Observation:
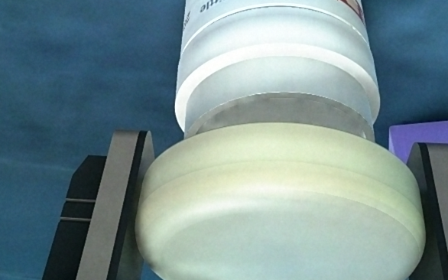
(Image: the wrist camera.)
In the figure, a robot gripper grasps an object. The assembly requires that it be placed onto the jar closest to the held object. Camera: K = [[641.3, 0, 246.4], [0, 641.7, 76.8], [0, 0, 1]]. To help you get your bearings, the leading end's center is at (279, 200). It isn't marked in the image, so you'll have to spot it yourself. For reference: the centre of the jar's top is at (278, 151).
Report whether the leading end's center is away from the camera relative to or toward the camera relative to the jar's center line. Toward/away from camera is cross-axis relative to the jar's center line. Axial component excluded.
toward
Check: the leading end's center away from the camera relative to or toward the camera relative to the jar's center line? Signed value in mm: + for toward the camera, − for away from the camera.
9
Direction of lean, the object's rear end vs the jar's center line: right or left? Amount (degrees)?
left, 3 deg
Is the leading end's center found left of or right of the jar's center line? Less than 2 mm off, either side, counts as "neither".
neither
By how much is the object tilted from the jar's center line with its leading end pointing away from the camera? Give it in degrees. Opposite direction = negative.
1
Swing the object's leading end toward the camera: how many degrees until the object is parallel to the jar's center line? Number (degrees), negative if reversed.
1
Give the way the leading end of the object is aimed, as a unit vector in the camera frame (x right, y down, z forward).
[0.05, -0.76, 0.64]
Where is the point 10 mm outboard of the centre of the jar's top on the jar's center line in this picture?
(280, 189)
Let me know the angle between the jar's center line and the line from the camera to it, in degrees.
57 deg
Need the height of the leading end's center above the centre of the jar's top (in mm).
18 mm
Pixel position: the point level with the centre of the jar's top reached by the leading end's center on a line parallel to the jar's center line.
(275, 127)
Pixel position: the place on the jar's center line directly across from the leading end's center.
(281, 222)
